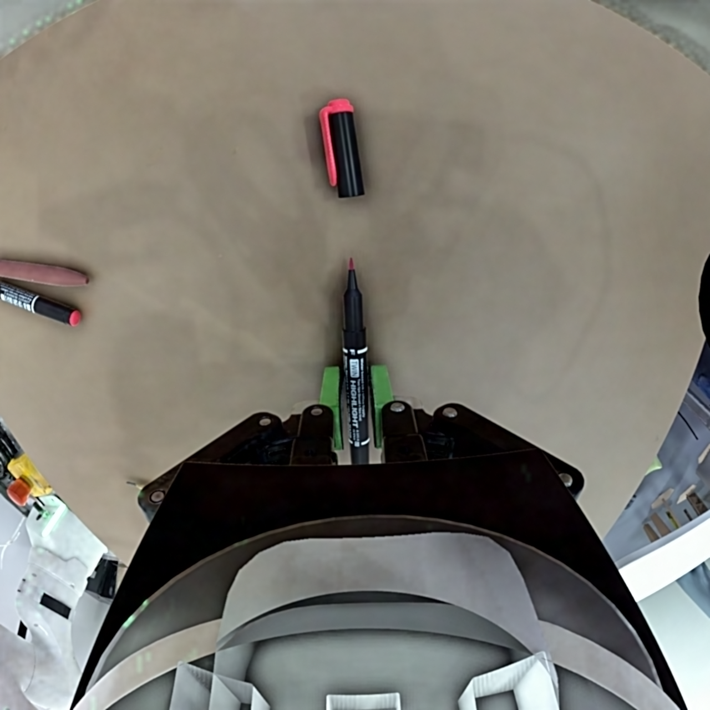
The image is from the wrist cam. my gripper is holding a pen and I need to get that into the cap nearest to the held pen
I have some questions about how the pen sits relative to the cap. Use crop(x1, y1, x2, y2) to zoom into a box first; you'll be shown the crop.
crop(250, 160, 440, 350)
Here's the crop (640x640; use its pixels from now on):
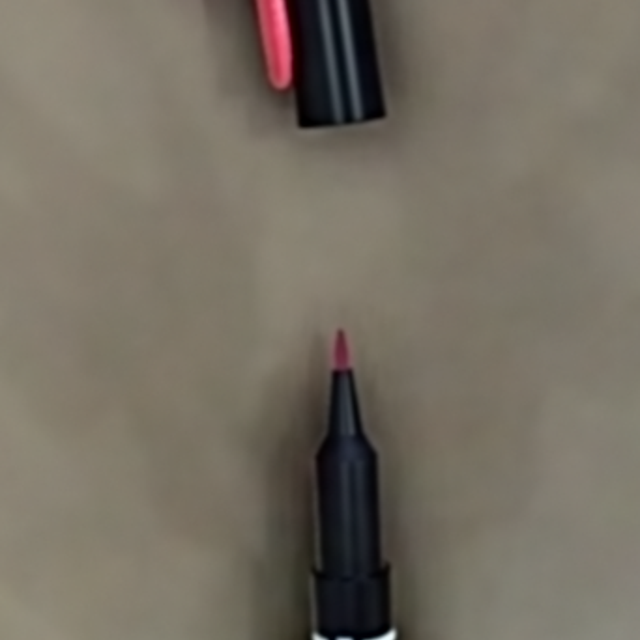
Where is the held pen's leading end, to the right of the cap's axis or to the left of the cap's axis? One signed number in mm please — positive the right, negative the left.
-3.7
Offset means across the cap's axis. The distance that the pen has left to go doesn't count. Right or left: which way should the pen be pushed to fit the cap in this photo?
It should be pushed to the right.
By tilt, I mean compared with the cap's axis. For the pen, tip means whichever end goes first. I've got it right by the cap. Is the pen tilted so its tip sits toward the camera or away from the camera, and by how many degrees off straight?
Tip away from the camera, 7°
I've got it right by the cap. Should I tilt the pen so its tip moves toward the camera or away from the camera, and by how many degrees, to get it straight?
Tip toward the camera, 7°
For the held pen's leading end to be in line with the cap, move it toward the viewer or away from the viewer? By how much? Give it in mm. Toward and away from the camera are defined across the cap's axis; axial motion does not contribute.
Can't tell exactly from this view: probably between 6.0 mm toward and 9.0 mm away. I'd look again from closer, or from another side.
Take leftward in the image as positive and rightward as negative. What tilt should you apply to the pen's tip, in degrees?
5°
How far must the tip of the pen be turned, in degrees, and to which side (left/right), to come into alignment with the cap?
5 degrees, left
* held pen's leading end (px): [340, 328]
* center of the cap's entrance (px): [342, 122]
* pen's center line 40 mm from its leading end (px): [353, 626]
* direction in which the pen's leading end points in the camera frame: [-0.04, -0.92, -0.38]
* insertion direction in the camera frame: [-0.13, -0.86, -0.50]
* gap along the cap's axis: 25.9 mm
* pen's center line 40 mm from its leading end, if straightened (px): [379, 608]
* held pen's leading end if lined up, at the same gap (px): [370, 328]
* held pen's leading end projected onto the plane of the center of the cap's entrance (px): [311, 126]
